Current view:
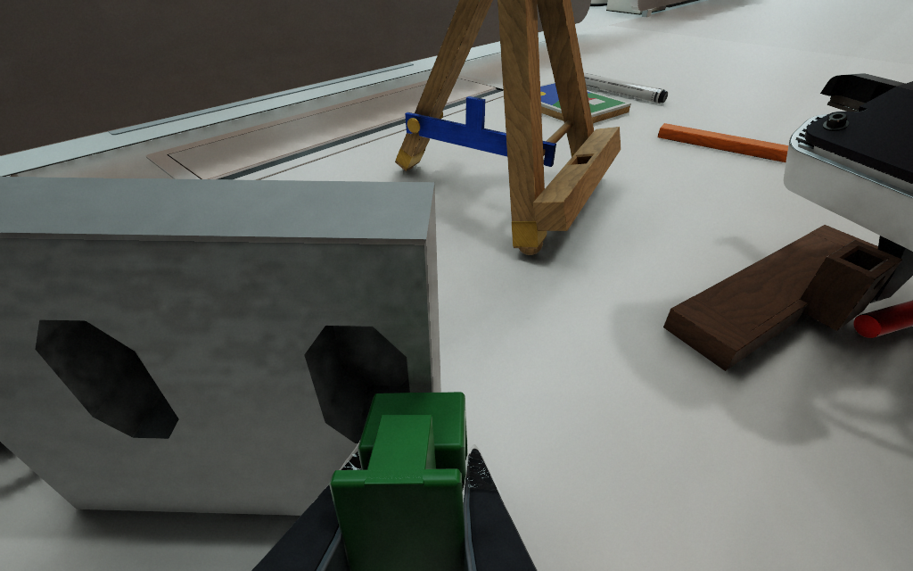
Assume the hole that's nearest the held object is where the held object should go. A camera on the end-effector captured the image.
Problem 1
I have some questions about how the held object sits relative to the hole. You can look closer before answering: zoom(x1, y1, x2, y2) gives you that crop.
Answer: zoom(280, 201, 650, 571)
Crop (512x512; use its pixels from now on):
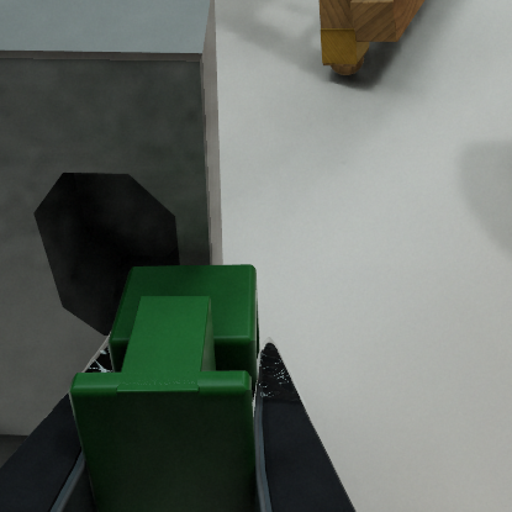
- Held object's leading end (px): [198, 322]
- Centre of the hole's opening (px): [114, 265]
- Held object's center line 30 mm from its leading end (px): [178, 480]
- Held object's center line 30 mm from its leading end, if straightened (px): [181, 506]
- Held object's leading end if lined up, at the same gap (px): [108, 290]
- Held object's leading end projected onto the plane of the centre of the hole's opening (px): [201, 297]
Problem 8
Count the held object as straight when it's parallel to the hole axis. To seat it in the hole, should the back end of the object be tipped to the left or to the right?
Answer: right
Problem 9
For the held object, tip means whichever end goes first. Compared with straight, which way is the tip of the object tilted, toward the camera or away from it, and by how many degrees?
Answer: Away from the camera, 13°
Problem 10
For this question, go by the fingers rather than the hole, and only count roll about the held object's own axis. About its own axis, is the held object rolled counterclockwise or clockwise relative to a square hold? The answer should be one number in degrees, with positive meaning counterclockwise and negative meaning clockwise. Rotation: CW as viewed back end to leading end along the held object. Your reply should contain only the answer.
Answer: 3
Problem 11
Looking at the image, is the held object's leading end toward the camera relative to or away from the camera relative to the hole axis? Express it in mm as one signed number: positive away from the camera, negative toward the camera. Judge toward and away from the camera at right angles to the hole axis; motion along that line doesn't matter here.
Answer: 6
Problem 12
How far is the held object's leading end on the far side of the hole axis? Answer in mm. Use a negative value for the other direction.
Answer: 6
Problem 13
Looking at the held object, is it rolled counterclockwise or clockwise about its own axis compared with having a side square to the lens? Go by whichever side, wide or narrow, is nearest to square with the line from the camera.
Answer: Counterclockwise
